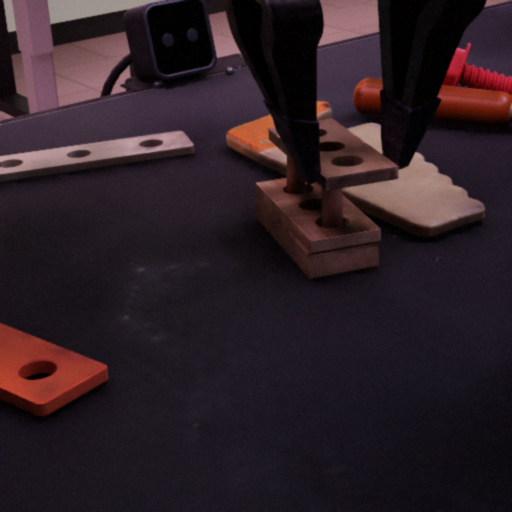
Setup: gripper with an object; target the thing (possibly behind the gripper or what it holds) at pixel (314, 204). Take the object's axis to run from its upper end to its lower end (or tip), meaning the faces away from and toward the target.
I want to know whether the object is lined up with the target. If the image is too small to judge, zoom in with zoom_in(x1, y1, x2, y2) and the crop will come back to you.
zoom_in(170, 30, 480, 340)
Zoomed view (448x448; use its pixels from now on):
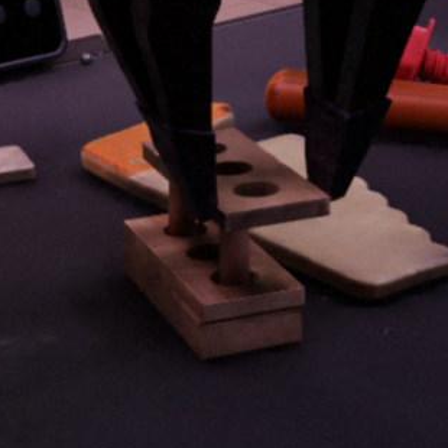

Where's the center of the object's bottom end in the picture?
(230, 185)

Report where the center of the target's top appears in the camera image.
(208, 251)

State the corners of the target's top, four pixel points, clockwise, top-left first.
(121, 220), (214, 205), (306, 286), (202, 305)

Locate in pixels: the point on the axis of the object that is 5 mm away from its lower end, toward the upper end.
(230, 167)

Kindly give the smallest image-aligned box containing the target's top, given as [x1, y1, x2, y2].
[121, 205, 306, 305]

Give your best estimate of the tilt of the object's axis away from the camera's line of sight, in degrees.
72 degrees

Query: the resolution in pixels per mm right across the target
3.5

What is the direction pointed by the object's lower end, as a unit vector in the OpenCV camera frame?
[0.06, 0.92, 0.39]

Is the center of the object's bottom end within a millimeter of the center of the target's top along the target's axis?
no

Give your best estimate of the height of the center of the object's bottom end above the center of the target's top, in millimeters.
22 mm

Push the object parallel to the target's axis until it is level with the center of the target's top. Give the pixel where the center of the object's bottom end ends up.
(233, 258)

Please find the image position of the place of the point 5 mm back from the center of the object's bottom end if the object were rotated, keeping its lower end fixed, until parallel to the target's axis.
(230, 167)

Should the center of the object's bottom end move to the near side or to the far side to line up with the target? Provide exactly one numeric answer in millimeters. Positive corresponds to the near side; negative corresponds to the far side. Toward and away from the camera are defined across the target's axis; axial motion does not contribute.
-6

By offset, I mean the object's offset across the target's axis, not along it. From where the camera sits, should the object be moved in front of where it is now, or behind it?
behind
